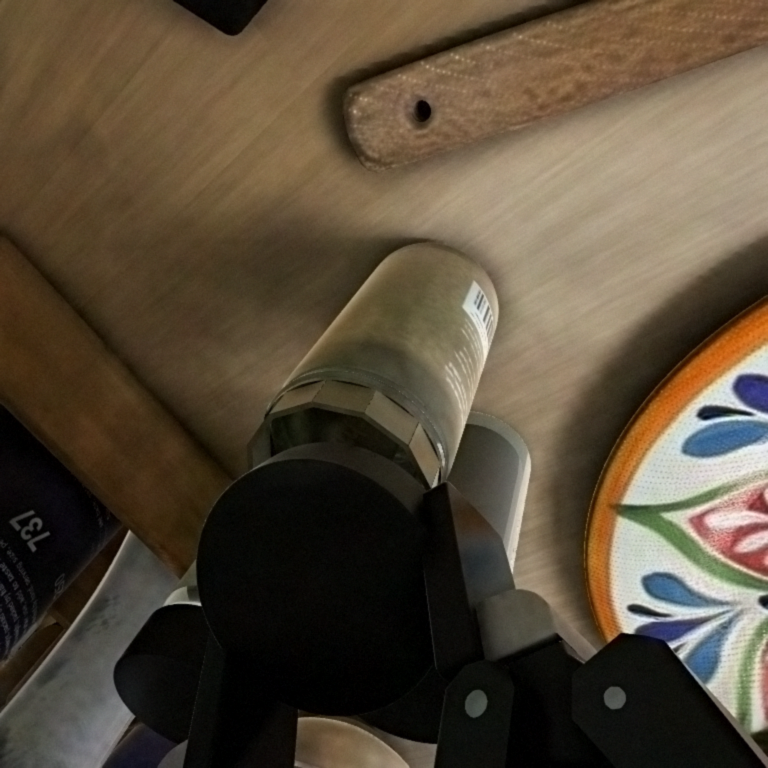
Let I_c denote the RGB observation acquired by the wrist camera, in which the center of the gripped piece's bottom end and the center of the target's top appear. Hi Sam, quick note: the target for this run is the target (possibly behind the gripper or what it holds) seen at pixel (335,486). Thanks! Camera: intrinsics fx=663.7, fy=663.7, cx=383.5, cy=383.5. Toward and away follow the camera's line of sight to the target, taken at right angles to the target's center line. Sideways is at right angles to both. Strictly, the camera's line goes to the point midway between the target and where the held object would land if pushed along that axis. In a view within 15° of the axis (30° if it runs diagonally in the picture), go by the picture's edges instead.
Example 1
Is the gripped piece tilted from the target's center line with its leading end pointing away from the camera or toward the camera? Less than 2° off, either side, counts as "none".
away
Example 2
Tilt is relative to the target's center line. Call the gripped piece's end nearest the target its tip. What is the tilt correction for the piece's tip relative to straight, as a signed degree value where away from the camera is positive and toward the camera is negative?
-19°
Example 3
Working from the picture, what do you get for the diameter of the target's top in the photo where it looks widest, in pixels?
193 px
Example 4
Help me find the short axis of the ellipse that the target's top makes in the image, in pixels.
142 px
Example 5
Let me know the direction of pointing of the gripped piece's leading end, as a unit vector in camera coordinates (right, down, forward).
[0.29, -0.15, 0.95]
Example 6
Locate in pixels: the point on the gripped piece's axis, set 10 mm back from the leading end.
[318, 584]
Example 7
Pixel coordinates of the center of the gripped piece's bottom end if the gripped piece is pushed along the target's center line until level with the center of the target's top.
[365, 503]
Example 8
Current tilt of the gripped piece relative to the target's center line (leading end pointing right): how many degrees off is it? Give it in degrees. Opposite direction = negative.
9
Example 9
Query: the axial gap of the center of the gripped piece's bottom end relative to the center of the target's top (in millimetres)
19.1 mm
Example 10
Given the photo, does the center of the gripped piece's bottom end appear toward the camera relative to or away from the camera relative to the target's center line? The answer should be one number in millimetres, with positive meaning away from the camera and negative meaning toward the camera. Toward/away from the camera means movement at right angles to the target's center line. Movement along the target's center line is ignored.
0.5
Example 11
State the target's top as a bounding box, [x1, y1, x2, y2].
[246, 402, 429, 559]
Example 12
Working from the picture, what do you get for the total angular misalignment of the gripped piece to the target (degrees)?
21°
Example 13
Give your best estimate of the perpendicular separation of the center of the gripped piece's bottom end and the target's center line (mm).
7.9 mm
